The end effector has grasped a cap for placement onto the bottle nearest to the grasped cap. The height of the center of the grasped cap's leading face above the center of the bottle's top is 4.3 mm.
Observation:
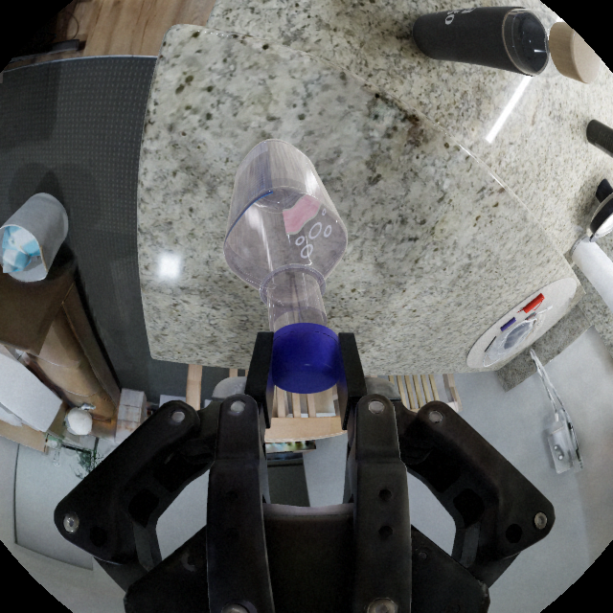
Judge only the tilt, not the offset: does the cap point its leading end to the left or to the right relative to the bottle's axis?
Right
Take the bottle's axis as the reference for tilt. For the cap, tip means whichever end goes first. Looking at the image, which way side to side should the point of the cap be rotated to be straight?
Left
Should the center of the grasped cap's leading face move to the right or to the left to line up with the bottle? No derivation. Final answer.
Left
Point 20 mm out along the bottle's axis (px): [305, 366]
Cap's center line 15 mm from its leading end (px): [304, 372]
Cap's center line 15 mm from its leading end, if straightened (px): [310, 372]
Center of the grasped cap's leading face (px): [304, 342]
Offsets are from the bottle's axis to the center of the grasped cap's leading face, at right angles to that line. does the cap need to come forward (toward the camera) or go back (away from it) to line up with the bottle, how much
forward, 8 mm
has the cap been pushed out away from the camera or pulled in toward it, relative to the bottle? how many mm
pushed out away from the camera, 8 mm
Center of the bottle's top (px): [298, 325]
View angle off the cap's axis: 57°
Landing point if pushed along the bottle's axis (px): [303, 334]
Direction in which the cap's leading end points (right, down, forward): [0.00, -0.76, 0.65]
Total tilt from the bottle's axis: 9°
